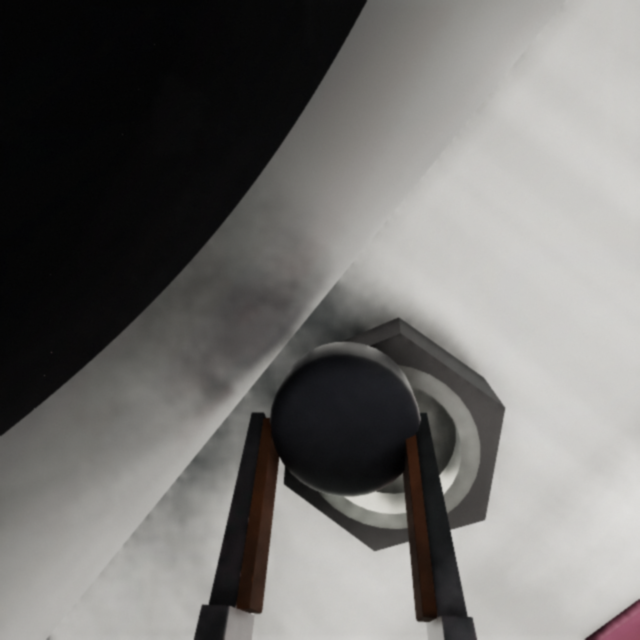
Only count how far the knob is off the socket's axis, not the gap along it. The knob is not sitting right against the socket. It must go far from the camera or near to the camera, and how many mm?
Far from the camera, by 16.8 mm.

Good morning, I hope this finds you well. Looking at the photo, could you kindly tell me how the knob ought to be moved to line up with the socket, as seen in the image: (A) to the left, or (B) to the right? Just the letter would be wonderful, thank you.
B

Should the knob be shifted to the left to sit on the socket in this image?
No

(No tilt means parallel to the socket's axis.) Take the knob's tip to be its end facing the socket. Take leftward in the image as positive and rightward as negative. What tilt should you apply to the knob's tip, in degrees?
-5°
